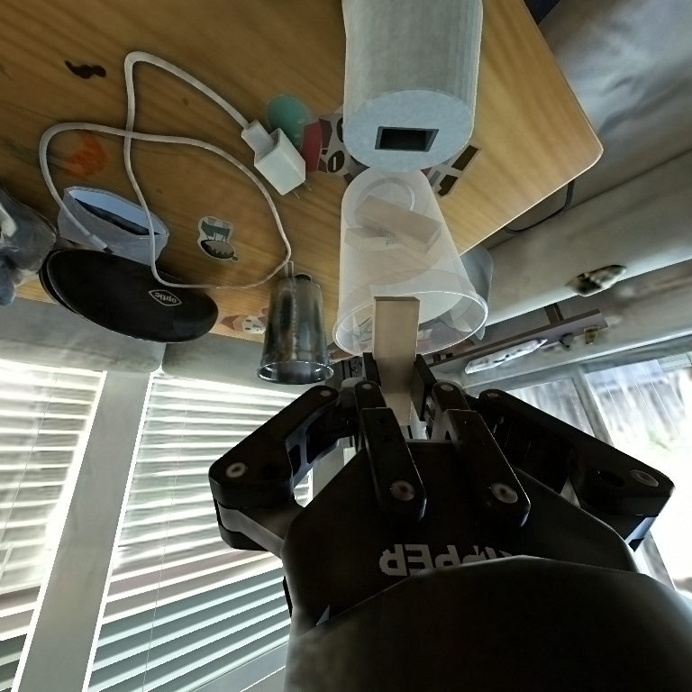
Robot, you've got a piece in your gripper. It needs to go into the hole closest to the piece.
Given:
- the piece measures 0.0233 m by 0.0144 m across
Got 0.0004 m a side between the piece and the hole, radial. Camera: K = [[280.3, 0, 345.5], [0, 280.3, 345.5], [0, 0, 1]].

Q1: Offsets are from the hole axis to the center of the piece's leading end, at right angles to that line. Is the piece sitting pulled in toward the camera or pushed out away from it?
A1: Pushed out away from the camera, 4.2 mm.
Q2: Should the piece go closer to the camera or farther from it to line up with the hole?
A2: Closer
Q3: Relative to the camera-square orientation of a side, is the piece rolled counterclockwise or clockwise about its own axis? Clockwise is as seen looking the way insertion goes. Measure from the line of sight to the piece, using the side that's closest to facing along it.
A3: Clockwise
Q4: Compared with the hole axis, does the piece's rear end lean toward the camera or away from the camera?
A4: Away
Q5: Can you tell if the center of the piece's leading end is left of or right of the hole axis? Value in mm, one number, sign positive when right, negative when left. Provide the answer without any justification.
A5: 0.5
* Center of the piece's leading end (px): [396, 298]
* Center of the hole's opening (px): [405, 139]
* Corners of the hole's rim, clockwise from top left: [382, 128], [433, 130], [424, 150], [379, 148]
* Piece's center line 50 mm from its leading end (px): [391, 382]
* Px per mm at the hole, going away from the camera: 1.3
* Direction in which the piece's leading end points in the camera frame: [0.00, -0.95, -0.31]
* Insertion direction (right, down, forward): [0.05, -0.99, -0.10]
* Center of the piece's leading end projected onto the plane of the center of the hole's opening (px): [405, 145]
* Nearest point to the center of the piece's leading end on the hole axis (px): [395, 297]
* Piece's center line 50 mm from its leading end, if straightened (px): [390, 389]
